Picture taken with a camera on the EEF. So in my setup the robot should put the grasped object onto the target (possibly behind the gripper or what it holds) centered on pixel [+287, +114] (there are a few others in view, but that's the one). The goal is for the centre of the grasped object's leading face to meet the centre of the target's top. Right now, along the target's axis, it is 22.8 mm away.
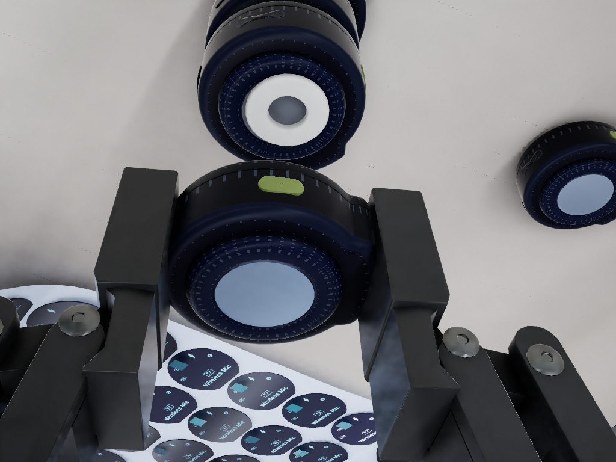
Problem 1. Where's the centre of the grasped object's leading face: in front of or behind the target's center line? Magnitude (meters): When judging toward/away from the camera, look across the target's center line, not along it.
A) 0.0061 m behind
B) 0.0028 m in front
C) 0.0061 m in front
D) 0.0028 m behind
A

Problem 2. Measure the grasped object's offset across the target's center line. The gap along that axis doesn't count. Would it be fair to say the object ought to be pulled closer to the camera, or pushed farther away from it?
pulled

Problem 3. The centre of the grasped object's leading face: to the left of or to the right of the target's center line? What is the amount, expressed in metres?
0.0023 m left

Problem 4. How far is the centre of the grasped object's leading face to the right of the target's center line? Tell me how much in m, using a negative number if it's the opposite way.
-0.0023

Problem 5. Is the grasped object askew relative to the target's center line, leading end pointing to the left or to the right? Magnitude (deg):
1 degree left
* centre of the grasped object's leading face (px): [271, 234]
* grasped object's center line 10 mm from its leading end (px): [271, 284]
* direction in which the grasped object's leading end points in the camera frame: [-0.04, -0.70, 0.71]
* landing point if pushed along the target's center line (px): [273, 142]
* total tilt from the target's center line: 1 degree
